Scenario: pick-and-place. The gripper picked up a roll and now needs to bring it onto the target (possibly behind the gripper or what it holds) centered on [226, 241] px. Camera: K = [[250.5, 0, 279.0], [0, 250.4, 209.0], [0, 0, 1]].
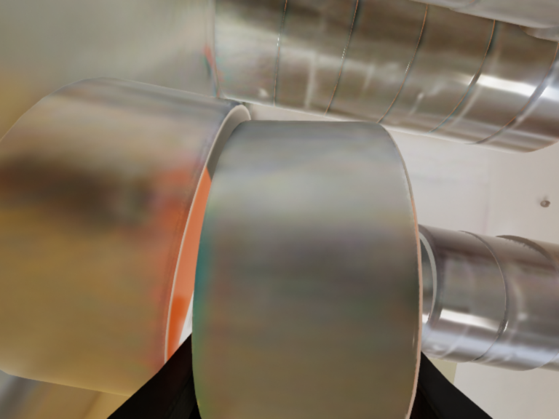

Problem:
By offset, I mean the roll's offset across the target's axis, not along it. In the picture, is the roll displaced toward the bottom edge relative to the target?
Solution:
Yes
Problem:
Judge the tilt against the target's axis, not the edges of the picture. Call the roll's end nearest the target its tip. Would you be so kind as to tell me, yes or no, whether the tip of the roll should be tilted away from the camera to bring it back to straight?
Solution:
No
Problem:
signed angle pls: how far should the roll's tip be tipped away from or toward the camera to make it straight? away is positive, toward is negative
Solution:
-8°
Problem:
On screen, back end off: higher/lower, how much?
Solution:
Higher, 7°
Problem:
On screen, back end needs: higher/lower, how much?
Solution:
Lower, 7°
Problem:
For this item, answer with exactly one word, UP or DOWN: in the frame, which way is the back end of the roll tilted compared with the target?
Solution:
UP
